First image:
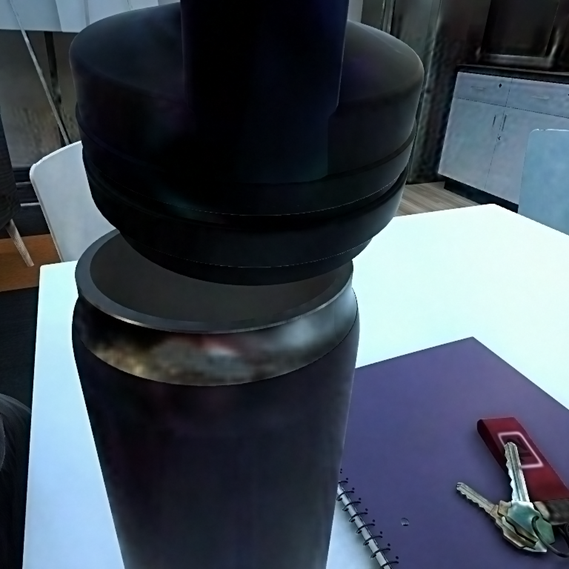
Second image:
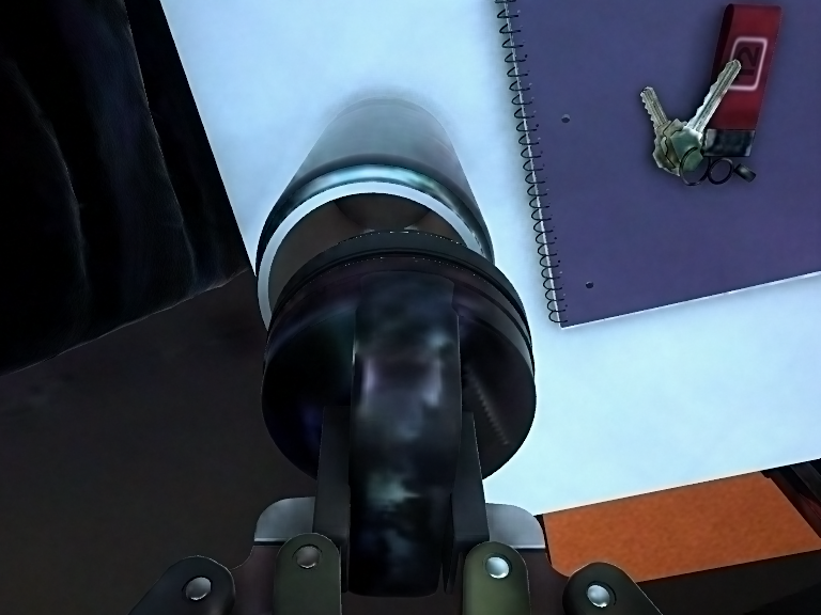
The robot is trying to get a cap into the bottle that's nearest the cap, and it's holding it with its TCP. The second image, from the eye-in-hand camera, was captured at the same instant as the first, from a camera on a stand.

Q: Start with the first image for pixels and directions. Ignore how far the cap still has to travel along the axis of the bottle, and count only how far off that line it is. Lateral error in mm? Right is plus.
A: 8.7 mm
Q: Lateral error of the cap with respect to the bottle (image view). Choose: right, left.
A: Right
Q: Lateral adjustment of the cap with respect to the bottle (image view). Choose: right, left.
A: Left
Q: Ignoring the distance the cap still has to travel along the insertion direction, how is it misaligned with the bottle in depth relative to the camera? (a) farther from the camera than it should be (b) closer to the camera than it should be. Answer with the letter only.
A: b
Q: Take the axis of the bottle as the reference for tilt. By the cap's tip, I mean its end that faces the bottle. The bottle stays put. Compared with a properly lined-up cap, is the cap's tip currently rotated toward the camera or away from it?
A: The tip is rotated 13° away from the camera.
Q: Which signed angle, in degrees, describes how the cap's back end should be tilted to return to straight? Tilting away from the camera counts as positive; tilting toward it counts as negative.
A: +13°
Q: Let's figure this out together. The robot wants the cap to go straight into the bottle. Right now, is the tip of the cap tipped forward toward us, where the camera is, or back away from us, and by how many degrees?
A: Back away from us, 13 degrees.
